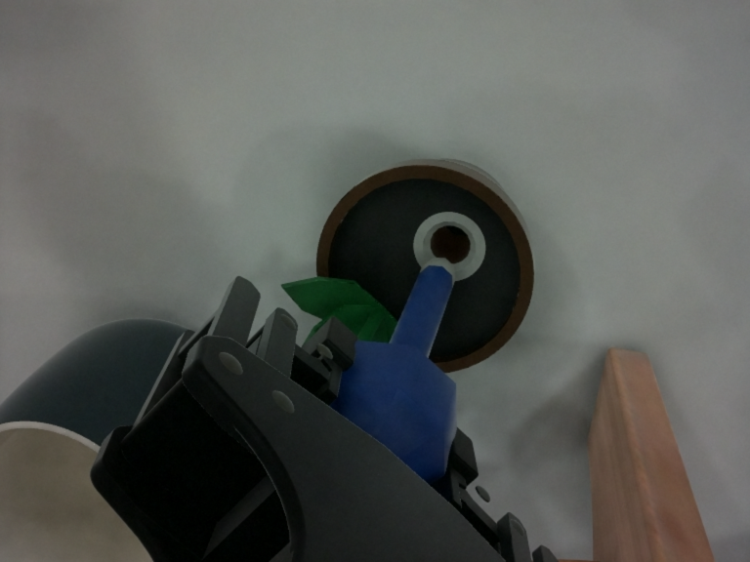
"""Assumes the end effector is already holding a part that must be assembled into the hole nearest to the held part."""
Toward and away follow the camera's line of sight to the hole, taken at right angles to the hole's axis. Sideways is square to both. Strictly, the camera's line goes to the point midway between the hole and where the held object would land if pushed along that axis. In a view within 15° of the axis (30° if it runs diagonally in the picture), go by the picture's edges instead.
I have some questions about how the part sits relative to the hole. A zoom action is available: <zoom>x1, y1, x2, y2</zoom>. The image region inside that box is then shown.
<zoom>400, 180, 540, 320</zoom>
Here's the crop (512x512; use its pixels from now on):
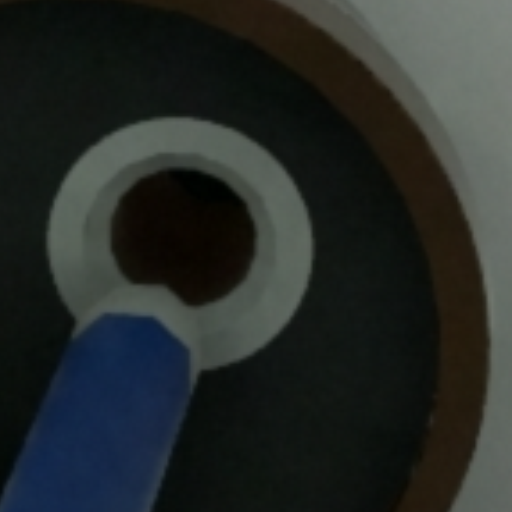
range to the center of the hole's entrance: 24.5 cm
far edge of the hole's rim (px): [143, 325]
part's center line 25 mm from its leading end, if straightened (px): [101, 428]
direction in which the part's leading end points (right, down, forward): [0.25, -0.48, 0.84]
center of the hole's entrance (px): [178, 246]
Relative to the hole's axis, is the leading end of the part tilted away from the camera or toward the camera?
toward
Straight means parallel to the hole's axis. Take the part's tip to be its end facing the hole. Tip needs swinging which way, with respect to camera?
Away from the camera.
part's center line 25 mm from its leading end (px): [86, 480]
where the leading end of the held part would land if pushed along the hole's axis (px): [147, 323]
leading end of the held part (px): [145, 328]
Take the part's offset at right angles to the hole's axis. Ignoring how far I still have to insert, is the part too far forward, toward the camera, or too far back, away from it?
It's too far back.
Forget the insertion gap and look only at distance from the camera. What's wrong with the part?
Too far from the camera.
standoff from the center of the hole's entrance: 1.3 mm
